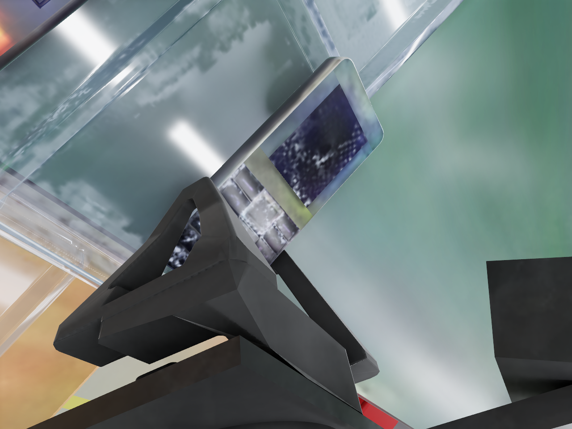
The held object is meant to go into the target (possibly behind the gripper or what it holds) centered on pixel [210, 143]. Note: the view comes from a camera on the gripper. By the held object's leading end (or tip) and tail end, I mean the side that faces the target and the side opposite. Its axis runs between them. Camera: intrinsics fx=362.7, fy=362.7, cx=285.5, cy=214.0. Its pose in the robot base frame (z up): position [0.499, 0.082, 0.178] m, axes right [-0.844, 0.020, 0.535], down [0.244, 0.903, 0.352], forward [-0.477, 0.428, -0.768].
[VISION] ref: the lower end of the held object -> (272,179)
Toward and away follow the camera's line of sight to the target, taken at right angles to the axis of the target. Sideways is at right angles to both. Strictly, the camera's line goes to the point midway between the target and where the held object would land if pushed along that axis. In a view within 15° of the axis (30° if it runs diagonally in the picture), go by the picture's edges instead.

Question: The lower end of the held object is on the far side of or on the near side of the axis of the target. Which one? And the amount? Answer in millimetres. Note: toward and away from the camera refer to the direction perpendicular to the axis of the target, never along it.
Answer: far side, 34 mm

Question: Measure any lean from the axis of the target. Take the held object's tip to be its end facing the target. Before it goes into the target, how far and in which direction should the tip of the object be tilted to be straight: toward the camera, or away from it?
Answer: 2° away from the camera

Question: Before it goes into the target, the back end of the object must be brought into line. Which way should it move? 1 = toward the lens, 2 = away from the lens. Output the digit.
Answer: 1

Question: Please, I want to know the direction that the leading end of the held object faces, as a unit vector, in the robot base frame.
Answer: [0.02, -0.01, -1.00]

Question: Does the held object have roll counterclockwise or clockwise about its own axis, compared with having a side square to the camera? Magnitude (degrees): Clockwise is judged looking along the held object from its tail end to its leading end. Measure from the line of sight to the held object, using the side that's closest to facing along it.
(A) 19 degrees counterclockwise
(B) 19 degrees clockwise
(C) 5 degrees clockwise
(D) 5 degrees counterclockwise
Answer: B

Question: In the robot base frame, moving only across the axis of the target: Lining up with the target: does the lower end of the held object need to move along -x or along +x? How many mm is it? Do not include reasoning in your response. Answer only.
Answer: +x, 28 mm

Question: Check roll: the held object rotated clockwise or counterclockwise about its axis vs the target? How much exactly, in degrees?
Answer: counterclockwise, 1 degree

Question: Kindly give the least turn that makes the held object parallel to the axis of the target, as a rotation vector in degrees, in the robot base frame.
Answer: [1, 1, 0]

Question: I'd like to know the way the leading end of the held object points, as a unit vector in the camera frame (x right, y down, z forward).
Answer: [-0.56, -0.36, 0.75]

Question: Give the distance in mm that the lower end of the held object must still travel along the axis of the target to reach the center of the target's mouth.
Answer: 9 mm

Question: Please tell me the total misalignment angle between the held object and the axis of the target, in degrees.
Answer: 2 degrees
